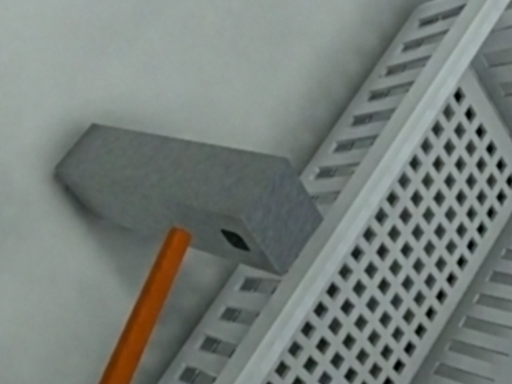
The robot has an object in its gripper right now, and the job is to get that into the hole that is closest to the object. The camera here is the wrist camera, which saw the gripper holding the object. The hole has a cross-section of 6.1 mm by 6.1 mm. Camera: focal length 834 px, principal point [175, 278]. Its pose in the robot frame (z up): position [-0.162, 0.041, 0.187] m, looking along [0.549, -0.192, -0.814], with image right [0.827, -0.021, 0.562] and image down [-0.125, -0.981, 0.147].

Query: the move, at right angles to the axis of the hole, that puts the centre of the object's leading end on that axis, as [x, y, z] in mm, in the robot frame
[6.5, -6.9, 2.8]
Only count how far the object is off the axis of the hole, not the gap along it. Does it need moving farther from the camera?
Yes.
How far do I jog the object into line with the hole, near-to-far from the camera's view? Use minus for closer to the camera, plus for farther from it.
+3 mm
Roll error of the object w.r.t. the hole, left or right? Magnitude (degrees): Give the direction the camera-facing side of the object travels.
Can't tell exactly from this view: somewhere between 17.0 deg left and 13.0 deg right. I'd look again from closer, or from another side.
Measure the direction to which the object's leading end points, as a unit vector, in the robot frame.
[0.51, 0.86, -0.02]
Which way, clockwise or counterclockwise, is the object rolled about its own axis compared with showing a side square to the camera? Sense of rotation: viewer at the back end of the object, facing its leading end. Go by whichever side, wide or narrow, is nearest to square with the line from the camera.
clockwise
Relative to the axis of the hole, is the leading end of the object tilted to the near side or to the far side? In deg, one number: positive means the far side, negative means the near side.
-7.7
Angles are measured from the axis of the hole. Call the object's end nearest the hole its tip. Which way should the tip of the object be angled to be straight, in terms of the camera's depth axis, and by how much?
Away from the camera, 7.7°
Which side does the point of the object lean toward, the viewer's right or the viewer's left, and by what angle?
The viewer's left, 13.6°
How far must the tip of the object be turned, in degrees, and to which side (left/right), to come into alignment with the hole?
13.6 degrees, right
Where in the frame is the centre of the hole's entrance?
[235, 240]
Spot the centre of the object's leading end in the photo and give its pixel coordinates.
[181, 230]
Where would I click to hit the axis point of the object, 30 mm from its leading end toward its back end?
[118, 374]
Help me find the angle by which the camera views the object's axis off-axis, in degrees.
79.3 deg
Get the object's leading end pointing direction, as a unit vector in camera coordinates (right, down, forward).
[0.40, -0.91, 0.13]
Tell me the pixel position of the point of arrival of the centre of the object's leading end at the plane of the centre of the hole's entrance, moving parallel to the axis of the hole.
[200, 207]
